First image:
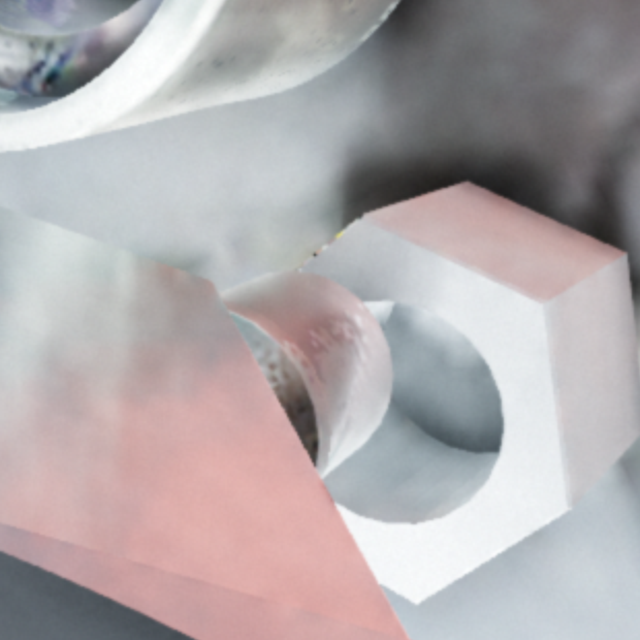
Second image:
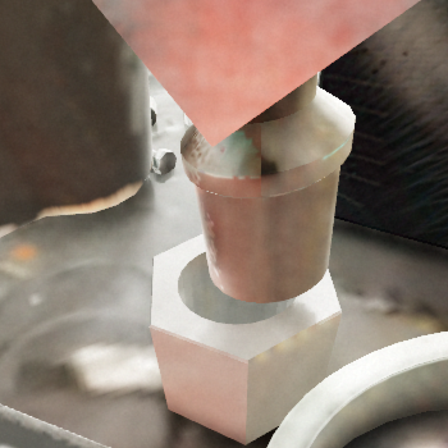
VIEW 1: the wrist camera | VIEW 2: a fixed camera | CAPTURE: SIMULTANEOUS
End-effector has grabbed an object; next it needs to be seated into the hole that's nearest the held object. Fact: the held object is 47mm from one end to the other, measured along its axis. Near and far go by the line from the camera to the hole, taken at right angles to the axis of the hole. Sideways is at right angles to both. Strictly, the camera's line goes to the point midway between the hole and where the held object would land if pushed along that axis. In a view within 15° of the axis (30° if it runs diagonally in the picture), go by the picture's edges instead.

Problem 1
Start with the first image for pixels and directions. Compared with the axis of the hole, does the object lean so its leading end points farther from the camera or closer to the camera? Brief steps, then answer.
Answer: Leading end at (295, 369)
10 mm back along its center line: (254, 391)
If it were straight, that would be at (247, 392)
The difference has a component of 6.8 px closer to the camera
At about 9.53 px/mm, that's 6.8 / 9.53 = 0.7 mm
Its back end leans asin(0.7 / 10) = 4° that way, so its leading end points farther from the camera
So: farther

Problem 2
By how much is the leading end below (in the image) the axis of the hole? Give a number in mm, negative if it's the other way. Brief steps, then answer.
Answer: Leading end at (295, 369), hole at (388, 414)
Gap along the axis ≈ 10.7 mm
Pushed straight in, it lands at (340, 347)
Its miss has a component of 82.4 px up in the image
Scale that way ≈ 9.81 px/mm
Offset = 82.4 / 9.81 = 8.4 mm
So: -8.4

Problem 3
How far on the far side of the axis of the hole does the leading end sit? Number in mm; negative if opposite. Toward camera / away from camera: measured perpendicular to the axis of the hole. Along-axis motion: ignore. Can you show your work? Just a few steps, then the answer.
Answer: The first image: leading end at (295, 369), hole at (388, 414)
The second image: leading end at (266, 262), hole at (237, 280)
Let g be the gap along the axis, d the offset away from the first image's camera, and s the offset downward in the first image
s ≈ -8.4 mm
In the first image it looks 5.2 mm out along the axis: 0.45 g + 0.89 d + 0.05 s = 5.2
In the second image it looks 3.0 mm out along the axis: 0.73 g + 0.33 d + 0.6 s = 3.0
Solving: g = 10.6 mm, d = 1.0 mm
So: +1.0
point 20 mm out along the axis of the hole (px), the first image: (304, 467)
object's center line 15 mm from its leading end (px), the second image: (264, 185)
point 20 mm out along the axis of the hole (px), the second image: (237, 193)
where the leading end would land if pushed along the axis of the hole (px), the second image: (263, 305)

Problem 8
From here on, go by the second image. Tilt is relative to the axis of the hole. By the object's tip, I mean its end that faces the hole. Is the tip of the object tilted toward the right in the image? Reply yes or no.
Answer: yes

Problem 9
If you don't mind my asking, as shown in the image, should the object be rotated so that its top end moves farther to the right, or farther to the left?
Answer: Its top end should move 4° farther to the right.
